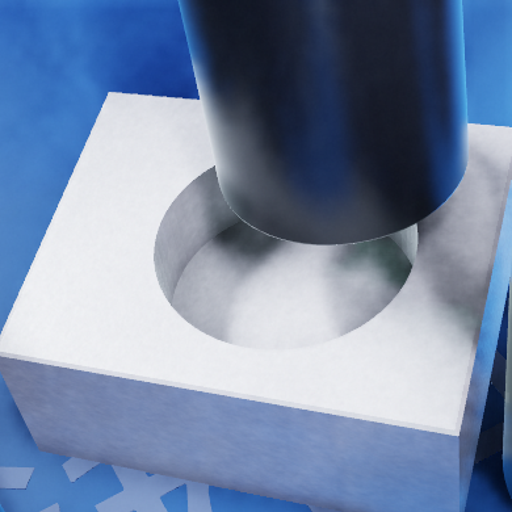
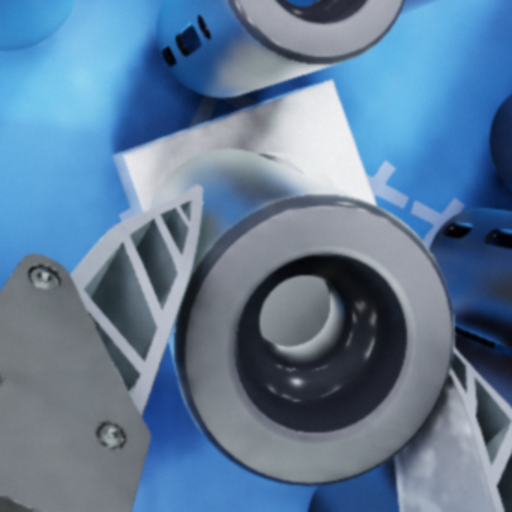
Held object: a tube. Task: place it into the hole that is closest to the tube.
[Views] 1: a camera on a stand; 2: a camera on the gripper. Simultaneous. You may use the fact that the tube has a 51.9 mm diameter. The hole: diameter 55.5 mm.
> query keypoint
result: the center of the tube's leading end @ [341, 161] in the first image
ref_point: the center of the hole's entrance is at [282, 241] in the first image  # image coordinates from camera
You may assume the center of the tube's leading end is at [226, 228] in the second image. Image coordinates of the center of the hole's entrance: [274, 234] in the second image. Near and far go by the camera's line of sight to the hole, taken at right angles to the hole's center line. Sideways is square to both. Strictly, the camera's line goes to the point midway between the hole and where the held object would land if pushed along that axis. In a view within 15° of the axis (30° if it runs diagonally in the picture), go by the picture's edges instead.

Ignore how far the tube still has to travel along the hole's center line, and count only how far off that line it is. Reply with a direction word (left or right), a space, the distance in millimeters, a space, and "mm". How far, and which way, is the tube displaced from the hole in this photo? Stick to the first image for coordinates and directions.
right 14 mm

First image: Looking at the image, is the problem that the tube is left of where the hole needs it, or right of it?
It's right of it.

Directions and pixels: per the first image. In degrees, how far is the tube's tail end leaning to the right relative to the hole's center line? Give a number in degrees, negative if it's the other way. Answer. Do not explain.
-1

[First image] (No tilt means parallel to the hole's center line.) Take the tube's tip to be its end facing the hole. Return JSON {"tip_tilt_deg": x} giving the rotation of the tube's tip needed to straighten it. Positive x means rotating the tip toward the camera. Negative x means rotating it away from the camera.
{"tip_tilt_deg": -7}

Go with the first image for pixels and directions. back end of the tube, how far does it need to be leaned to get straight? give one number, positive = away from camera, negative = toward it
-7°

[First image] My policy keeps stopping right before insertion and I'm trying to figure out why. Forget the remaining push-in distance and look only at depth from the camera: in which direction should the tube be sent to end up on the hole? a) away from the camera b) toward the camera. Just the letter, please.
b

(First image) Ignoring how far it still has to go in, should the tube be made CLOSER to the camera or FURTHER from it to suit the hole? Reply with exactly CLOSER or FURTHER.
CLOSER
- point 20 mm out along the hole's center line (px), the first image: [271, 178]
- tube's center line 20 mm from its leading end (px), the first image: [330, 86]
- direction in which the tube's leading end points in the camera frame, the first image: [0.23, 0.70, 0.68]
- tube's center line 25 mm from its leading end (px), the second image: [239, 244]
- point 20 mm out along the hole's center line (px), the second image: [293, 240]
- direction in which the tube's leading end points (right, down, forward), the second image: [-0.19, 0.01, 0.98]
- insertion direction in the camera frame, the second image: [-0.27, 0.10, 0.96]
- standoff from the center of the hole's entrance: 8 mm
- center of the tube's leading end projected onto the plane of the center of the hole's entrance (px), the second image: [220, 226]
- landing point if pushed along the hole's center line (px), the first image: [344, 187]

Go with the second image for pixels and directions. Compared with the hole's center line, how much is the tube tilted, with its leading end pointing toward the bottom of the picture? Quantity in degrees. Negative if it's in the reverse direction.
-6

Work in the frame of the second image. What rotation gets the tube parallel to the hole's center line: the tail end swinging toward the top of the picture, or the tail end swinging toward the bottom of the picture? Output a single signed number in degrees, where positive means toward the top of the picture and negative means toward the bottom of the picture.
6

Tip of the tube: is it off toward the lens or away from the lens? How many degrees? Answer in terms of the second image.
Away from the lens, 3°

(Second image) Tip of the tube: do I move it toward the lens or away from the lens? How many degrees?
Toward the lens, 3°
